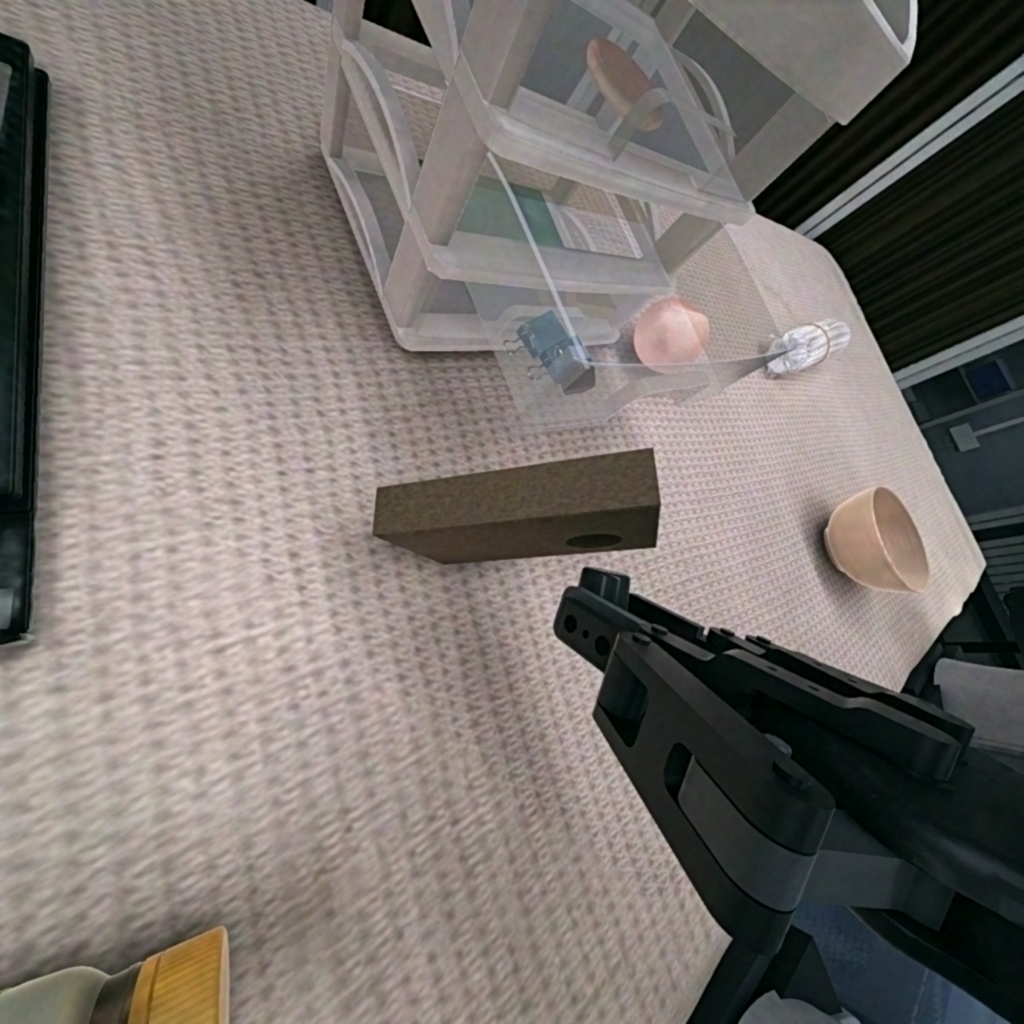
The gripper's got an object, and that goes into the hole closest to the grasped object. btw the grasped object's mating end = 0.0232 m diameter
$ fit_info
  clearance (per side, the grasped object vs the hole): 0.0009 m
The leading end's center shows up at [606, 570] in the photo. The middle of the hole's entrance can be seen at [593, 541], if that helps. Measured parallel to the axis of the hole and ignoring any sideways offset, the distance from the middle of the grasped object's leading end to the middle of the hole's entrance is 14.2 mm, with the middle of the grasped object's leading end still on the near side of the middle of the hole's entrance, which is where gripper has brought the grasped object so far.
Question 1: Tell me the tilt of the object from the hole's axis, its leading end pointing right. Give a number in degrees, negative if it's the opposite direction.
15
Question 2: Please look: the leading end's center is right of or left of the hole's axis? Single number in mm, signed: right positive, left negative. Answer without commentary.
4
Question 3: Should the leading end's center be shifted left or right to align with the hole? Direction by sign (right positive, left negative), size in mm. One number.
-4
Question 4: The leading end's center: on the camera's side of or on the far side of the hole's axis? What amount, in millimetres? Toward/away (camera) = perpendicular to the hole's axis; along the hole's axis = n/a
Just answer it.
camera's side, 4 mm
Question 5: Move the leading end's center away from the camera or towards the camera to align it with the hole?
away
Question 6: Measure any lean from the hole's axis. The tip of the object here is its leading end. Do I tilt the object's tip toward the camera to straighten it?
No.
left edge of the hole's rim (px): [565, 543]
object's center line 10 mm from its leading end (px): [602, 593]
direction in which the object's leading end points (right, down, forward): [0.19, -0.98, 0.03]
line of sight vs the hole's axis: 76 degrees
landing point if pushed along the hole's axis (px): [603, 538]
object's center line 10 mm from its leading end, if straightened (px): [608, 594]
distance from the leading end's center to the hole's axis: 6 mm
